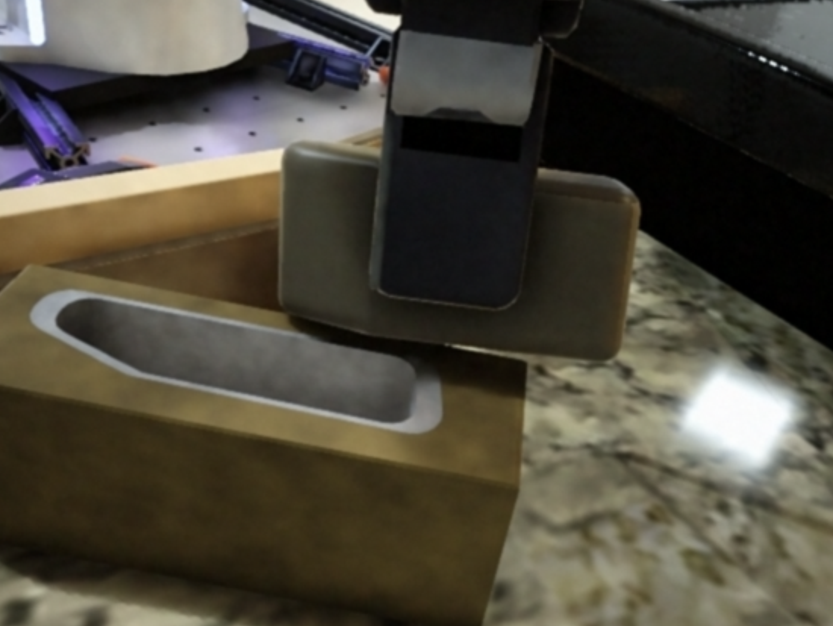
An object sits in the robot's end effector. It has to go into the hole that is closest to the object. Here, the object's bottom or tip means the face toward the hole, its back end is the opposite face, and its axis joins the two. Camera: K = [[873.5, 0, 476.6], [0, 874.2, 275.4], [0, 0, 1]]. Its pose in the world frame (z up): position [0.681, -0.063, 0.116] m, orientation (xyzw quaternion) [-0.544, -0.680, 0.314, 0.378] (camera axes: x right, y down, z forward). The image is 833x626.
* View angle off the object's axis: 69°
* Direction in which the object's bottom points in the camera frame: [-0.10, 0.95, 0.29]

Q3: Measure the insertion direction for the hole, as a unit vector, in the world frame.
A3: [0.00, 0.00, -1.00]

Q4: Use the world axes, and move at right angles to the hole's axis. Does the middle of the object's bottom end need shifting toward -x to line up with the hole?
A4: No
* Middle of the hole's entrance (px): (235, 357)

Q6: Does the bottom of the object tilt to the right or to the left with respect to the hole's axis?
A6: Right

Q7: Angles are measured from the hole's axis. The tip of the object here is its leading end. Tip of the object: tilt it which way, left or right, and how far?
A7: 3° to the left
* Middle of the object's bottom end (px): (444, 334)
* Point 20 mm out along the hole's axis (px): (239, 243)

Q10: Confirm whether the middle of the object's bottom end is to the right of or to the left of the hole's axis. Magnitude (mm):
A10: Right, 31.4 mm

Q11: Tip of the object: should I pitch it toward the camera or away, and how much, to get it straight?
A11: Away, 15°

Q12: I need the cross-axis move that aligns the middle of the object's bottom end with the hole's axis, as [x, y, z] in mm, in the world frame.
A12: [12.3, -29.6, 0.0]

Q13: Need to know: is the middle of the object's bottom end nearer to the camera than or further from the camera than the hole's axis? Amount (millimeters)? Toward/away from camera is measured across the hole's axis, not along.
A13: Further, 6.7 mm
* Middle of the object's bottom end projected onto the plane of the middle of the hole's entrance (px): (441, 352)
